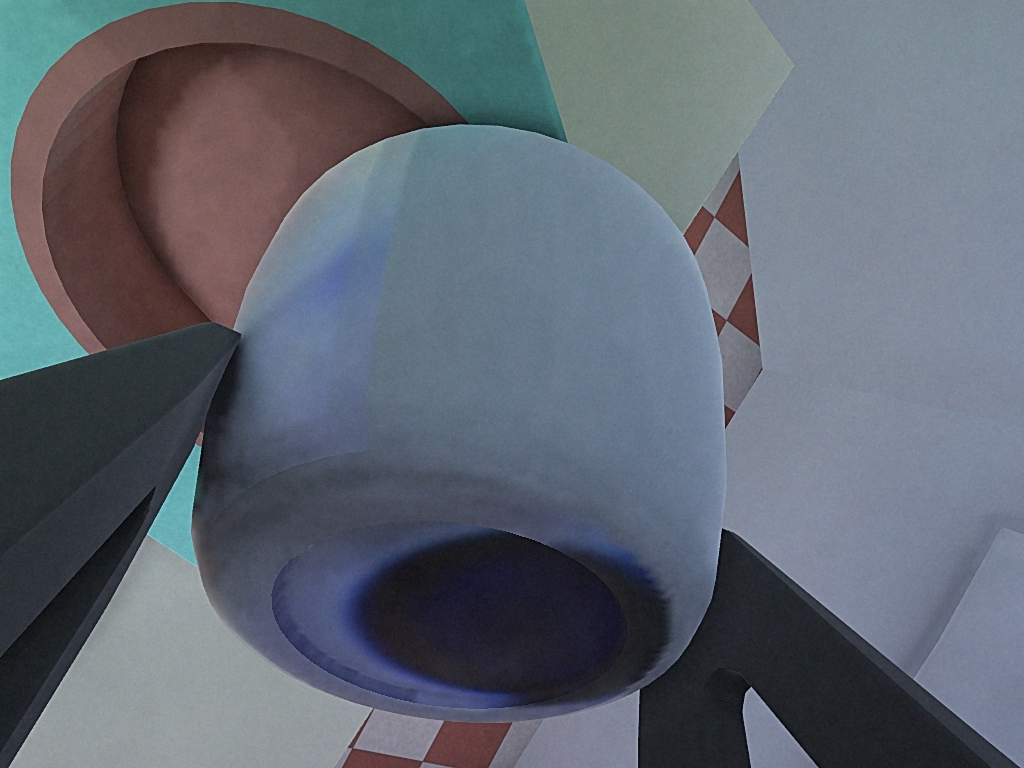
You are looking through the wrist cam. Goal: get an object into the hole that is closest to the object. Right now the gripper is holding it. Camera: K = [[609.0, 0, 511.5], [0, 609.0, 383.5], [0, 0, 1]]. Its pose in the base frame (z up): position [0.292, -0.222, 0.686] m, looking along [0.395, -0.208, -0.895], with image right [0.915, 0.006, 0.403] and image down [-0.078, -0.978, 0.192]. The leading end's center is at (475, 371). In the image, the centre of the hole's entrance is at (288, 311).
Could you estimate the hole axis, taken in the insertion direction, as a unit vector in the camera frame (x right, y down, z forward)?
[-0.07, -0.69, 0.72]
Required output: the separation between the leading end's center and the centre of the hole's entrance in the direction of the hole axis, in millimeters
10
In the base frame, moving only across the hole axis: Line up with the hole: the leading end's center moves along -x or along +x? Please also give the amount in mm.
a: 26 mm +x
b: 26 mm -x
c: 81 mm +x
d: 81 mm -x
b
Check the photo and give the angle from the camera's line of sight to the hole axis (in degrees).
40
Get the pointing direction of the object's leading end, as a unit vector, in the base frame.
[0.39, 0.50, -0.78]
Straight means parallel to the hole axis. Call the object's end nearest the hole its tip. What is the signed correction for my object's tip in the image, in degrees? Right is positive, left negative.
-7°
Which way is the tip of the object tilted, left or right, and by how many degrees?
Right, 7 degrees
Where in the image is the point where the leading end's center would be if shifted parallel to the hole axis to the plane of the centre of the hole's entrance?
(473, 326)
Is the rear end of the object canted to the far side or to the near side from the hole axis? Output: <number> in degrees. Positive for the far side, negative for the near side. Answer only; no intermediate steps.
-1
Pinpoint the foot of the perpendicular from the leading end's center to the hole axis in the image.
(274, 357)
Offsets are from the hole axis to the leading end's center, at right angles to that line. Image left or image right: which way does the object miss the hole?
Image right
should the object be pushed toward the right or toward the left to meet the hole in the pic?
toward the left
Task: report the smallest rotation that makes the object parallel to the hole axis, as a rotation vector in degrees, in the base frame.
[1, 6, 4]
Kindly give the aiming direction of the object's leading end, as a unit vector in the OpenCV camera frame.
[0.05, -0.67, 0.75]
